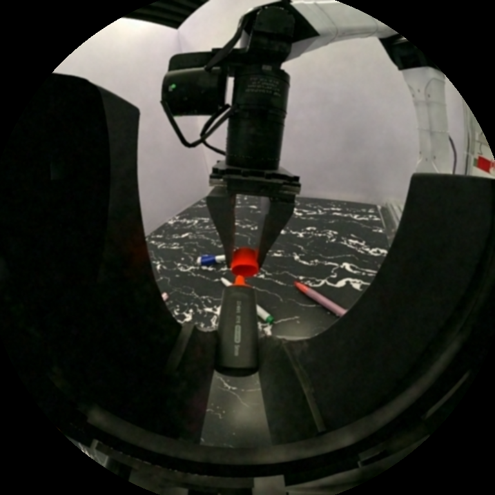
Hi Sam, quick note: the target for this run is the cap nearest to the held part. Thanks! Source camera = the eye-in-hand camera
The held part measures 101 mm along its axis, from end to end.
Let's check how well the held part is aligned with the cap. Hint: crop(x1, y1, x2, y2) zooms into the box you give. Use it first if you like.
crop(200, 240, 300, 340)
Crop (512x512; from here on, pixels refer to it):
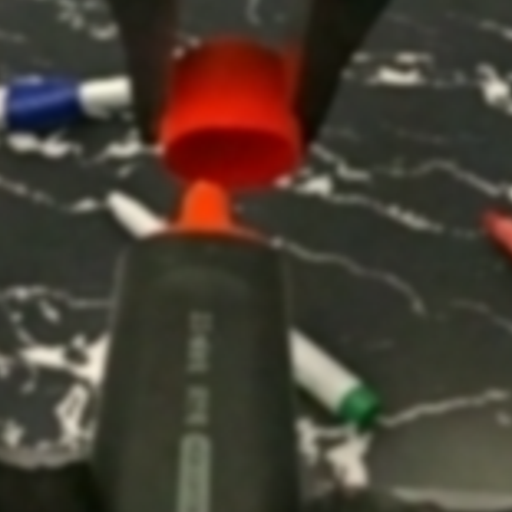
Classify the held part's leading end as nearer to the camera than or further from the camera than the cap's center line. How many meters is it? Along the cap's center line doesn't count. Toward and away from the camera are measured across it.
Further, 0.0016 m
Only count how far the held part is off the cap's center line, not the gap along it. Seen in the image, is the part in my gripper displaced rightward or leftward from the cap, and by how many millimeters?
Leftward, 4.3 mm
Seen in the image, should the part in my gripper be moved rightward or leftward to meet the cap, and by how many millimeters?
Rightward, 4.3 mm
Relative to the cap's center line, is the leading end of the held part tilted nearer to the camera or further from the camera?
Further
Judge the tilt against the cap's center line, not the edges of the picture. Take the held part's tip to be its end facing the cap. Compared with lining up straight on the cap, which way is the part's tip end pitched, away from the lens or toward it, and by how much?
Away from the lens, 10°
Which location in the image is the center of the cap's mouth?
(230, 158)
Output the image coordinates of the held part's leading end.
(207, 184)
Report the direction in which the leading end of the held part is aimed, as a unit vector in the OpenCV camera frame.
[-0.01, -0.38, 0.93]
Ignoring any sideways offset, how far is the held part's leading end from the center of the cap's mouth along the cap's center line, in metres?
0.0060 m
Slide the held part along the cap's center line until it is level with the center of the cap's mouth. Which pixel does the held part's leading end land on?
(207, 164)
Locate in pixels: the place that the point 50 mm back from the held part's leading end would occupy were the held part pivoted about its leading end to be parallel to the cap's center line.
(199, 401)
